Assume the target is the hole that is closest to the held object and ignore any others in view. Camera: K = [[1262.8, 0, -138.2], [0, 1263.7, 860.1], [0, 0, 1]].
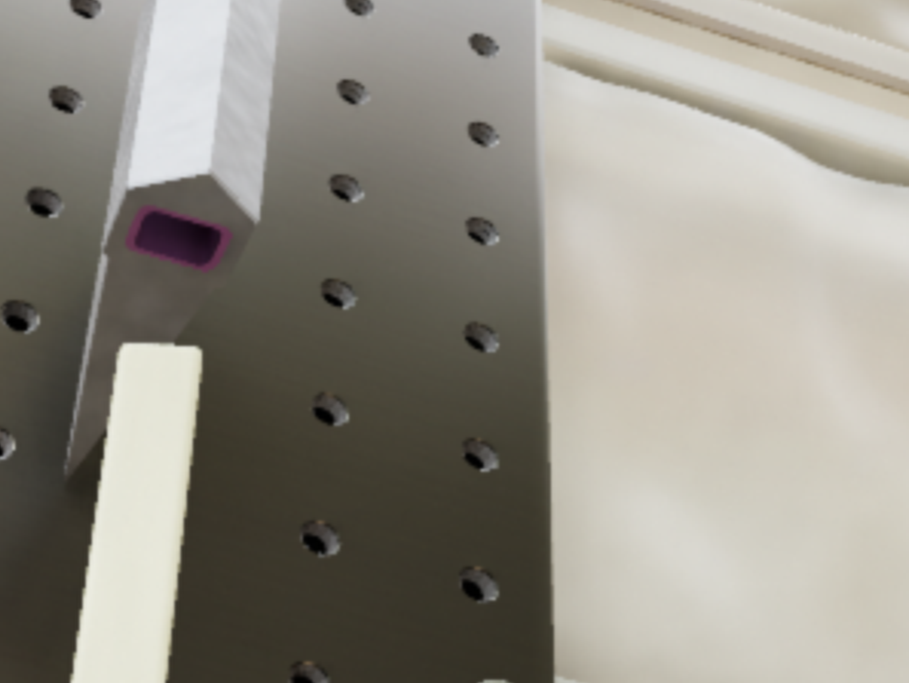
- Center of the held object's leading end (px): (160, 355)
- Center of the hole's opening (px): (177, 238)
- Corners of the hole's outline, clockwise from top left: (147, 209), (225, 231), (206, 267), (131, 246)
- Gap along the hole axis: 27 mm
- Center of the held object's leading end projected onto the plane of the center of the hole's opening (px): (184, 169)
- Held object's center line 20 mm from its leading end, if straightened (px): (138, 515)
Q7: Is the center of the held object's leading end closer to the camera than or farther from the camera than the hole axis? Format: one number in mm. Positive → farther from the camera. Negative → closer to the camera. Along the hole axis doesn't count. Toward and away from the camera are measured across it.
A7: -9
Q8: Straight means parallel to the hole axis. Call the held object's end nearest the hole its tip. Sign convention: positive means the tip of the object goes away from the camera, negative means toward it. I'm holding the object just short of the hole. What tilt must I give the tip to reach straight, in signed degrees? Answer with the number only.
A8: 3
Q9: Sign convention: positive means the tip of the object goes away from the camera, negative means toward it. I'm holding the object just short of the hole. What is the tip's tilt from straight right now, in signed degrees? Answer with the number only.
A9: -3
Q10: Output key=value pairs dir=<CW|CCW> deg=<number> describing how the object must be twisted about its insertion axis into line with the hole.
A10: dir=CW deg=15
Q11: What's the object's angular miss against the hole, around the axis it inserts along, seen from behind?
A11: 15 degrees counterclockwise
